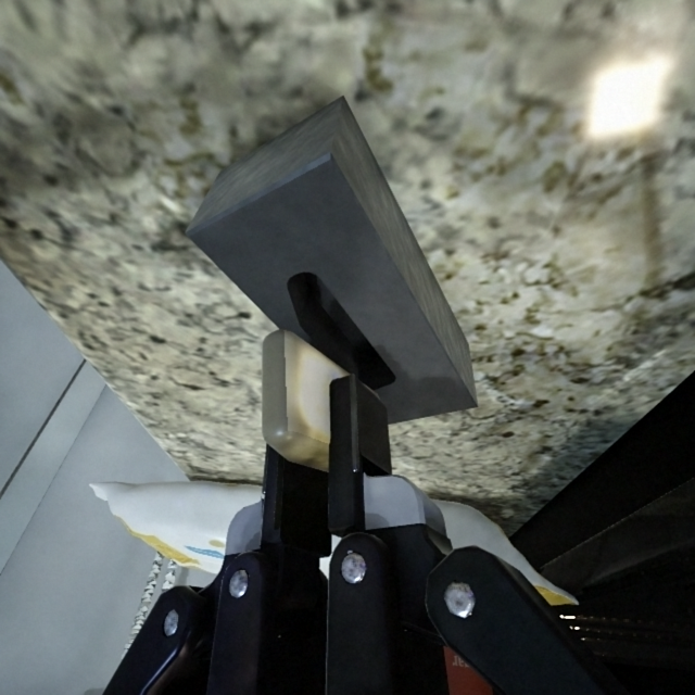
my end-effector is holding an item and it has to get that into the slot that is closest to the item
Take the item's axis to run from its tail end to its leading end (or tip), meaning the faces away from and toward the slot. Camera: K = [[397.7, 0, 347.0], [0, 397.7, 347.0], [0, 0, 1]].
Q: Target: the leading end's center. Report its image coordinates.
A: (322, 371)

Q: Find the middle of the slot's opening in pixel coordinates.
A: (340, 341)

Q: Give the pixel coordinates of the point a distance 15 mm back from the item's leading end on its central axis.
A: (326, 420)

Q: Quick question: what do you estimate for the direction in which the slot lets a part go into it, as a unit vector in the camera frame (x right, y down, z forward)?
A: [0.08, -0.77, 0.63]

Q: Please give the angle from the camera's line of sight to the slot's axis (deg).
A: 50

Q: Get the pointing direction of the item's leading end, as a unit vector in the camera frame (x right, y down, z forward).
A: [-0.11, -0.85, 0.51]

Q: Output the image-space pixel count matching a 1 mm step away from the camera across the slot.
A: 2.1

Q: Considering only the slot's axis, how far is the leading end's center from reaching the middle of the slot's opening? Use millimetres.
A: 11.6 mm

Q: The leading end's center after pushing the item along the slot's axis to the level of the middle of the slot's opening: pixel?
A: (326, 341)

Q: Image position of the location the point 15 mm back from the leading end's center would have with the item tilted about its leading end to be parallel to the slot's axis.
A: (315, 416)

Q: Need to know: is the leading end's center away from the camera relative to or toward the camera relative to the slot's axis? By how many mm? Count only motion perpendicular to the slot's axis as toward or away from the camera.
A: 0.7 mm away

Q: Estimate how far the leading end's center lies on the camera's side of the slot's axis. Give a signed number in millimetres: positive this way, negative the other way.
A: -0.7

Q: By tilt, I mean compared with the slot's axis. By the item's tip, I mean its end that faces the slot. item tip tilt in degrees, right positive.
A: -12

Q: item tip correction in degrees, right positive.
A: 12

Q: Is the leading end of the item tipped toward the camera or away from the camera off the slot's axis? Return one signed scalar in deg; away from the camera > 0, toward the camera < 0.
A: -7

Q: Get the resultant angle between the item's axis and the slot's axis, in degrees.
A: 14
